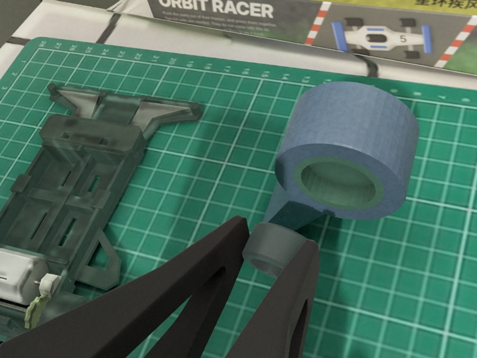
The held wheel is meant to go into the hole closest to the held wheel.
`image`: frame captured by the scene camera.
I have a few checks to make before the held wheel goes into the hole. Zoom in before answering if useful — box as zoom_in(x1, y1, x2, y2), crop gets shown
zoom_in(210, 138, 430, 358)
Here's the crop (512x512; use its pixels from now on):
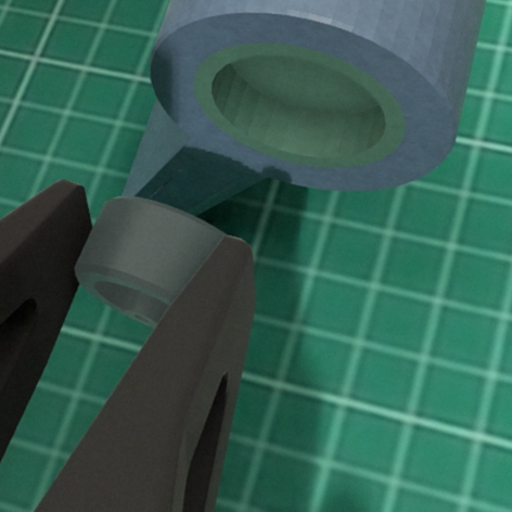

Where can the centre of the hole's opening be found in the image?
(297, 108)

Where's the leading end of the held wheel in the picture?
(179, 232)

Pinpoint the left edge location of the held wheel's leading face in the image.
(105, 200)

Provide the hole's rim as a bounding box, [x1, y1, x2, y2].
[211, 55, 385, 157]

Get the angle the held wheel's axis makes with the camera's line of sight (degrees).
74

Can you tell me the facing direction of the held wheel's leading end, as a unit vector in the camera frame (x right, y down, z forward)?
[0.41, -0.85, 0.32]

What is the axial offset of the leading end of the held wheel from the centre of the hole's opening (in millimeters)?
21.1

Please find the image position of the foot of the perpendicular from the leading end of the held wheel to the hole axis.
(257, 242)

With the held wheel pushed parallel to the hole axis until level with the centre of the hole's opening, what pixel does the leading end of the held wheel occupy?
(221, 102)

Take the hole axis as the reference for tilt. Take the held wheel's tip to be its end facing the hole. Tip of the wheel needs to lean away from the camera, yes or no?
Yes

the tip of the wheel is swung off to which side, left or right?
right

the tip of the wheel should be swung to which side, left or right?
left

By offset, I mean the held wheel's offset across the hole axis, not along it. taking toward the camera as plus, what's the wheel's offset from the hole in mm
-4.1 mm

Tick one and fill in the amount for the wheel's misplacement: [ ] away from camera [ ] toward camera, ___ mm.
Away from camera, 4.1 mm

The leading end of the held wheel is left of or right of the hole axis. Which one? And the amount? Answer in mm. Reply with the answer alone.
10.0 mm left
